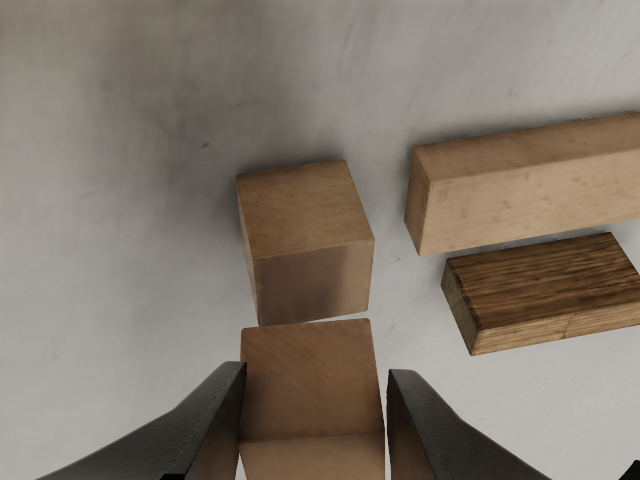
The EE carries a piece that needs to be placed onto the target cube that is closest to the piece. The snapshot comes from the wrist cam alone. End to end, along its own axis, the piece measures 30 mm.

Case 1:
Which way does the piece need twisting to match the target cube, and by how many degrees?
Clockwise, 4°
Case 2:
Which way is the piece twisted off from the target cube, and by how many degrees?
Counterclockwise, 4°
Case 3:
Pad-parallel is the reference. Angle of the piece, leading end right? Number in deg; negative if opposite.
-4
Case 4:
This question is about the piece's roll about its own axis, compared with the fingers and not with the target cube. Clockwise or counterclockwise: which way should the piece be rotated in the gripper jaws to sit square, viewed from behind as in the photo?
Clockwise
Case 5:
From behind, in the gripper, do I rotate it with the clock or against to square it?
with
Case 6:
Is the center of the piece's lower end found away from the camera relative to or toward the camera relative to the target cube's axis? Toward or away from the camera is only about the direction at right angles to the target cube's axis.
away
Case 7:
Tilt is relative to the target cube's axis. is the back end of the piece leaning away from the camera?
no
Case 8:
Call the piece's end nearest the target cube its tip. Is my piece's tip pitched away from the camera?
Yes.
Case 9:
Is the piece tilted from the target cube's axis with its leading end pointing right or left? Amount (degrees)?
right, 9°
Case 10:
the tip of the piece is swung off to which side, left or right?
right
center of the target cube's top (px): [315, 288]
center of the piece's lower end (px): [310, 361]
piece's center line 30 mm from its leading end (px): [315, 474]
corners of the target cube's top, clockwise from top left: [252, 259], [377, 239], [369, 312], [258, 332]
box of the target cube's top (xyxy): [252, 239, 377, 332]
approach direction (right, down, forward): [-0.22, -0.73, 0.65]
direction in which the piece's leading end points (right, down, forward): [-0.05, -0.67, 0.74]
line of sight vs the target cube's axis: 53°
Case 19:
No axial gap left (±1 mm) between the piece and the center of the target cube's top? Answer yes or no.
no
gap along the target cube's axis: 16.7 mm
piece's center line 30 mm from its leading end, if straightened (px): [339, 478]
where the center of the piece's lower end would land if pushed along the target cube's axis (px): [296, 306]
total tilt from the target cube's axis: 11°
